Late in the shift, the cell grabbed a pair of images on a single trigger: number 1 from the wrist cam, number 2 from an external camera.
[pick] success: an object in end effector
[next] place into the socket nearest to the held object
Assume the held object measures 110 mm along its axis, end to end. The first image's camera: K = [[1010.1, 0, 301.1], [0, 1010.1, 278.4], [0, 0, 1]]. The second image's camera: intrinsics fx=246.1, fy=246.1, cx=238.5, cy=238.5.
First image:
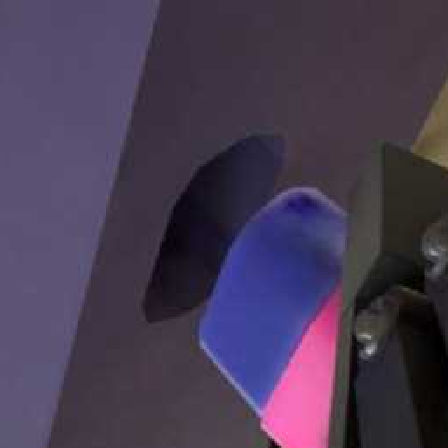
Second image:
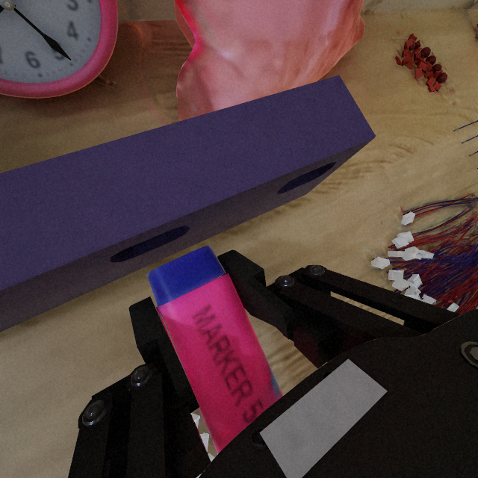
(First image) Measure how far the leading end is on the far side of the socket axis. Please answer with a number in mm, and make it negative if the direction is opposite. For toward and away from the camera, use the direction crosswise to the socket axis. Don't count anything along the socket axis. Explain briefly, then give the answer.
The first image: leading end at [255, 269], socket at [213, 233]
The second image: leading end at [179, 259], socket at [152, 244]
Let g be the gap along the axis, d the offset away from the first image's camera, and s the offset downward in the first image
s ≈ -0.4 mm
In the first image it looks 5.8 mm out along the axis: 0.91 g + 0.42 d = 5.8
In the second image it looks 5.9 mm across the axis (right is positive): -0.72 d - 0.69 s = 5.9
Solving: g = 10.0 mm, d = -7.8 mm
Final answer: -7.8

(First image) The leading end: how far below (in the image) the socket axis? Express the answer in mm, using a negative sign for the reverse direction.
-0.4

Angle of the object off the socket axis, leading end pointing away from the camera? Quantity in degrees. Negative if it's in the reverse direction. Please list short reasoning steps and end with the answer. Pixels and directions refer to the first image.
If it were straight, the object would be seen about 68° from end-on
It's seen about 69° from end-on
Its tail end leans 69 - 68 = 1° away from the camera, so its leading end points towards the camera
Final answer: -1

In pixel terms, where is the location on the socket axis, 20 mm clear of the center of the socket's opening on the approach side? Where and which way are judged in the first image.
[332, 350]

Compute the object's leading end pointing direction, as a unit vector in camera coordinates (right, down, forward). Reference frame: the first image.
[-0.68, -0.66, 0.32]

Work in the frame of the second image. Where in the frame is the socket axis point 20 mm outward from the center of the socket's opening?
[175, 295]

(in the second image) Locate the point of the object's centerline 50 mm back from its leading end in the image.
[245, 398]

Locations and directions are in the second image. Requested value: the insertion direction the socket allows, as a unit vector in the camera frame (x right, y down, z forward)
[-0.45, -0.89, 0.10]

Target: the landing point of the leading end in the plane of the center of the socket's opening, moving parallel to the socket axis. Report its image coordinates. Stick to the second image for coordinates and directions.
[167, 234]

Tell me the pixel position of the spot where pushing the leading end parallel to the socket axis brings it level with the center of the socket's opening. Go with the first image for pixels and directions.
[194, 209]

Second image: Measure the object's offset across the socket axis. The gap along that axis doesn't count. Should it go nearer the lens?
No
